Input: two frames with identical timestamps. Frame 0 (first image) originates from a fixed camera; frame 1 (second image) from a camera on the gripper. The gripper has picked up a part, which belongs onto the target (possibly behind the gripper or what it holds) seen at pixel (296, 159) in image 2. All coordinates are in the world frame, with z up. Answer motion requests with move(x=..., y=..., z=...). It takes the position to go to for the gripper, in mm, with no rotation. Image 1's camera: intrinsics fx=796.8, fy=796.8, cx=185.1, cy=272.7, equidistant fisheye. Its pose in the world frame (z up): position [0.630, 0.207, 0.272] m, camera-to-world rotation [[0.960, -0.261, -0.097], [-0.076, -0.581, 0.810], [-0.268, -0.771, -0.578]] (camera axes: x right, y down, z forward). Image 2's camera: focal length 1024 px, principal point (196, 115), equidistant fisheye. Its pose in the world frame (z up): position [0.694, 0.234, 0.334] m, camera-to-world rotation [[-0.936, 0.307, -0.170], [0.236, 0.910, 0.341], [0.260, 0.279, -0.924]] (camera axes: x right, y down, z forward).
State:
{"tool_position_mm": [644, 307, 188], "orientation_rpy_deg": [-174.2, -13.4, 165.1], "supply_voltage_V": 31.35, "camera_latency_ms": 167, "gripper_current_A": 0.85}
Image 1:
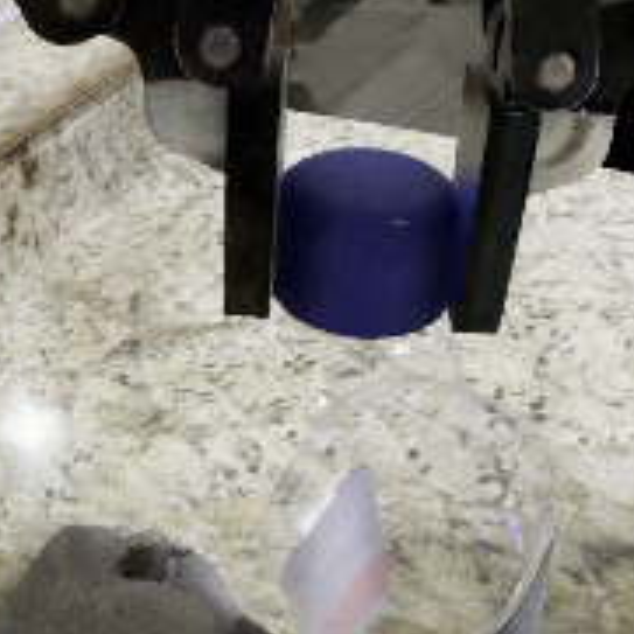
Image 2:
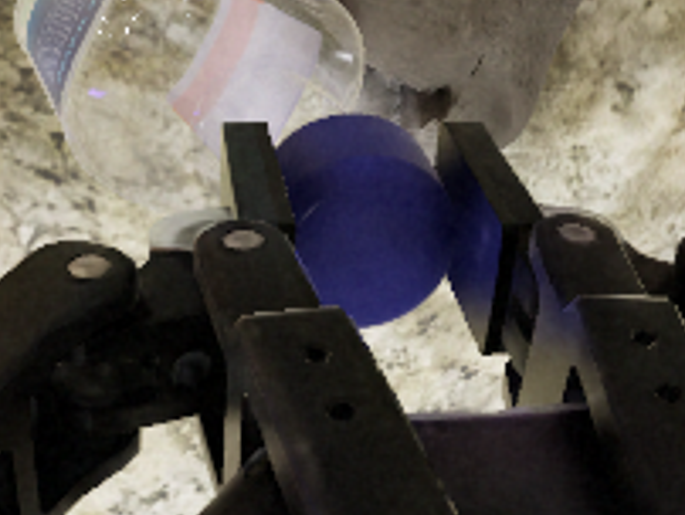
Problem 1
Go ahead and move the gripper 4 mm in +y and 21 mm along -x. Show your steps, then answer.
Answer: Now at [644, 307, 188]
Move by [-21, 4, 0]
x: 644 - 21 = 623
y: 307 + 4 = 311
z: 188 + 0 = 188
Answer: move(x=623, y=311, z=188)
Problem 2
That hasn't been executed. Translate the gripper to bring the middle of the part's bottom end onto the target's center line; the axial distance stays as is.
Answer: move(x=647, y=304, z=188)
